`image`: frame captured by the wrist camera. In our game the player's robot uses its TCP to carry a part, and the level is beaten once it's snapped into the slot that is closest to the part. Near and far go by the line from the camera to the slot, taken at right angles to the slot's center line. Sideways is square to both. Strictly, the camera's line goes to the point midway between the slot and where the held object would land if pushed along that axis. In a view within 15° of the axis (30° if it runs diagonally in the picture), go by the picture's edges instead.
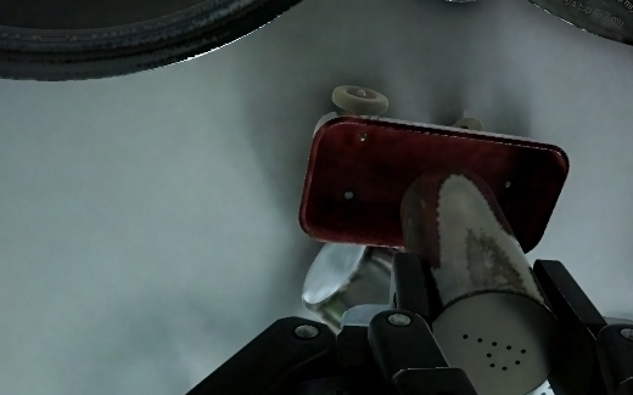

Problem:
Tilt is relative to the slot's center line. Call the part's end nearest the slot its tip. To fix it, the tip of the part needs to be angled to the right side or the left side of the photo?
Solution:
It needs to be angled to the left side.
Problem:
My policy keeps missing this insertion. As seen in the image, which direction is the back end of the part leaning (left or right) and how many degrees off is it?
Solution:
Left, 7 degrees
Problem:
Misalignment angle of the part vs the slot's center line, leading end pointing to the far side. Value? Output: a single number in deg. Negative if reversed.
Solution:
11
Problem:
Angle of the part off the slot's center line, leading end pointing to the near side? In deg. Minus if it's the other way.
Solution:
-11
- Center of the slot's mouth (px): (436, 194)
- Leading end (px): (447, 210)
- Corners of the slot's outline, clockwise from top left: (322, 120), (572, 153), (530, 256), (300, 236)
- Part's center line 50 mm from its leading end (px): (469, 282)
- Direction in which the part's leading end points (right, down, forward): [0.05, -0.44, 0.90]
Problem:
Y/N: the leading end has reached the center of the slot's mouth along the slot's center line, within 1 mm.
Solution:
No
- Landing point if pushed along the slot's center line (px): (436, 194)
